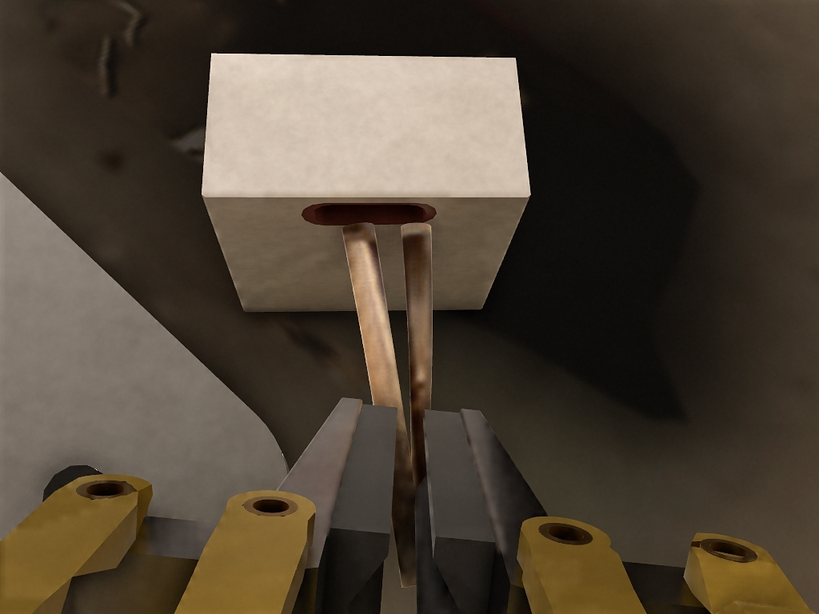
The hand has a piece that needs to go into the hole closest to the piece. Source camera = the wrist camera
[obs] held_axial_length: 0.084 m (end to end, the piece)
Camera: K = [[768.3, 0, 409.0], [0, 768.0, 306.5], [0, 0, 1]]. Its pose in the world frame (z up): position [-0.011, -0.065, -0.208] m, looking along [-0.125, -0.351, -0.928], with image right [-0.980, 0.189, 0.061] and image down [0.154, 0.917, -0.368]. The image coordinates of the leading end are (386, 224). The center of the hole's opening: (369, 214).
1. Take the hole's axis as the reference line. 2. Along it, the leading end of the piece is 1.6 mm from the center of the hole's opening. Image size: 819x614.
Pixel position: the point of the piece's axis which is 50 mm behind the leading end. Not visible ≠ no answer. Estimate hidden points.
(407, 421)

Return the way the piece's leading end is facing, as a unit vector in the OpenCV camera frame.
[-0.10, -0.91, 0.40]

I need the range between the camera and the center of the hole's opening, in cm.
18.9 cm

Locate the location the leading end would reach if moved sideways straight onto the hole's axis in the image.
(369, 220)

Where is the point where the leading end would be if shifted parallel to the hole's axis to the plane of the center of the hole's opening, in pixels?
(386, 218)

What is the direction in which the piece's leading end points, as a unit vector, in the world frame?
[-0.09, -1.00, -0.04]

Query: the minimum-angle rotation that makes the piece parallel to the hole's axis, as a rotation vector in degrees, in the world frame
[-2, 0, -4]

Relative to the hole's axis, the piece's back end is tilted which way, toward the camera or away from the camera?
toward

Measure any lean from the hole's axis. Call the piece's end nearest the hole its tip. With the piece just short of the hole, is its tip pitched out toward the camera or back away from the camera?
Back away from the camera

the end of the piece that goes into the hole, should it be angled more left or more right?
right

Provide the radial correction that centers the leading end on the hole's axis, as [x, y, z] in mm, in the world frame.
[4.1, -0.6, 2.2]

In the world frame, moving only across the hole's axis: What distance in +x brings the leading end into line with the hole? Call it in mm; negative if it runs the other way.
4.1

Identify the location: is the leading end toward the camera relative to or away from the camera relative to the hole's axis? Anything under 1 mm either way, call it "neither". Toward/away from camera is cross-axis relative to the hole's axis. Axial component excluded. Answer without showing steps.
away

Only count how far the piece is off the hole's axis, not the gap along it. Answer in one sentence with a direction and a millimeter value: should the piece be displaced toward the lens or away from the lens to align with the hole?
It should be displaced 2.3 mm toward the lens.

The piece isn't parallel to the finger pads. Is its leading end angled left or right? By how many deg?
left, 11°
